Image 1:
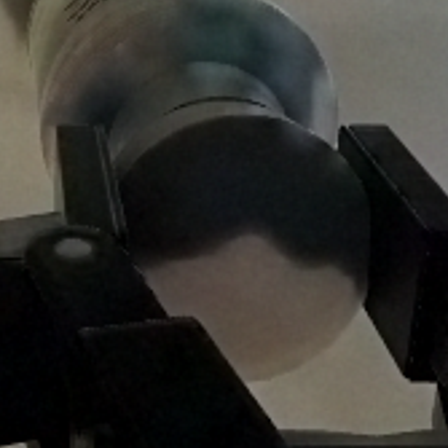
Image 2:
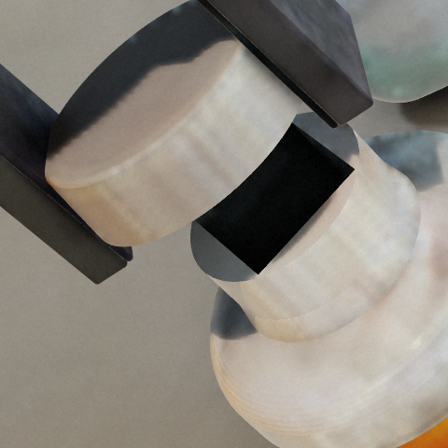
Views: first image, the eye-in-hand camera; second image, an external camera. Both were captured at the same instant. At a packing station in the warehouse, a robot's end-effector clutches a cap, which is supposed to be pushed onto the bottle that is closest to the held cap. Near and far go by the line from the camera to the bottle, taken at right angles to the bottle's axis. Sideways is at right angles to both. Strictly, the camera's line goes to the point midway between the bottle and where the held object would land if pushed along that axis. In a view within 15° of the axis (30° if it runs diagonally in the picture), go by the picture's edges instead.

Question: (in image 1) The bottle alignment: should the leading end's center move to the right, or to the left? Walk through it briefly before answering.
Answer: Leading end at [221, 227], bottle at [216, 183]
Gap along the axis ≈ 15.3 mm
Pushed straight on, it lands at [201, 186]
Its miss has a component of 14.5 px to the left
Scale that way ≈ 6.04 px/mm
Offset = 14.5 / 6.04 = 2.4 mm
Answer: Right
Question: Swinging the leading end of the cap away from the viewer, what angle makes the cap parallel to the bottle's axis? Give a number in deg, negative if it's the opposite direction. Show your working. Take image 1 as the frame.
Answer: Leading end at [221, 227]
10 mm back along its center line: [235, 245]
If it were straight, that would be at [236, 259]
The difference has a component of 11.6 px toward the viewer
At about 6.16 px/mm, that's 11.6 / 6.16 = 1.9 mm
Its rear end leans asin(1.9 / 10) = 11° that way, so its leading end points away from the viewer
Answer: -11
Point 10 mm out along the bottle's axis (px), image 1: [229, 209]
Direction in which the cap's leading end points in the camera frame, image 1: [0.01, -0.11, 0.99]
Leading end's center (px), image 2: [199, 146]
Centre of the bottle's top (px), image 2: [273, 195]
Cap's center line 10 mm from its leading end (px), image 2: [156, 98]
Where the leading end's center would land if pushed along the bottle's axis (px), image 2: [260, 205]
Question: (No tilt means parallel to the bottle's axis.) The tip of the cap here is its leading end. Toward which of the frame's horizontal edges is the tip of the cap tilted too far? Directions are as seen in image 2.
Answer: Toward the bottom edge
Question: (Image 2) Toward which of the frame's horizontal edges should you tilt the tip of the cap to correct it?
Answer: Toward the top edge
